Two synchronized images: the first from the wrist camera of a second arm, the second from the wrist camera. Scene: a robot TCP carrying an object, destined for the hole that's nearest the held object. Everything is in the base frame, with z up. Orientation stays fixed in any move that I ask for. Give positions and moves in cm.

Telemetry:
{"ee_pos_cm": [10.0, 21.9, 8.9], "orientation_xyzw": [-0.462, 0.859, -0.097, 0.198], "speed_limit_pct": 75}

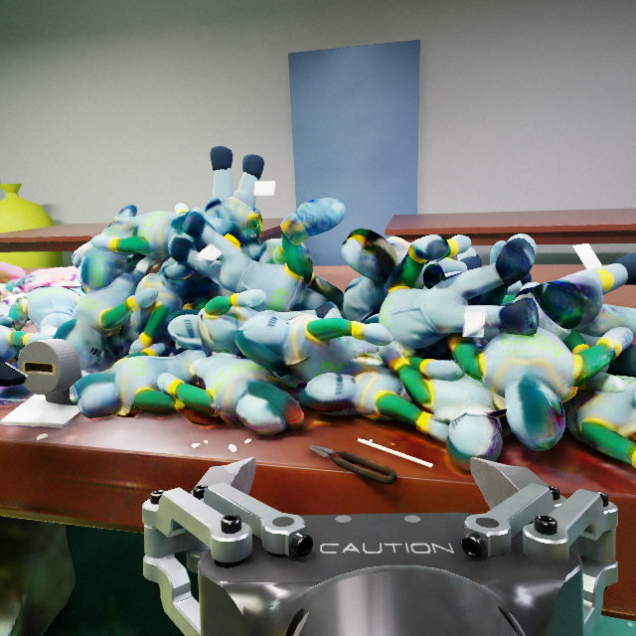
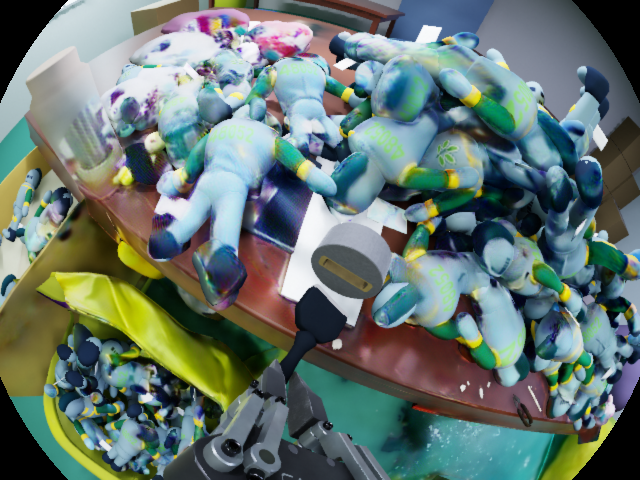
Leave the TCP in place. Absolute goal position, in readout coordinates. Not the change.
[10.0, 21.9, 8.9]
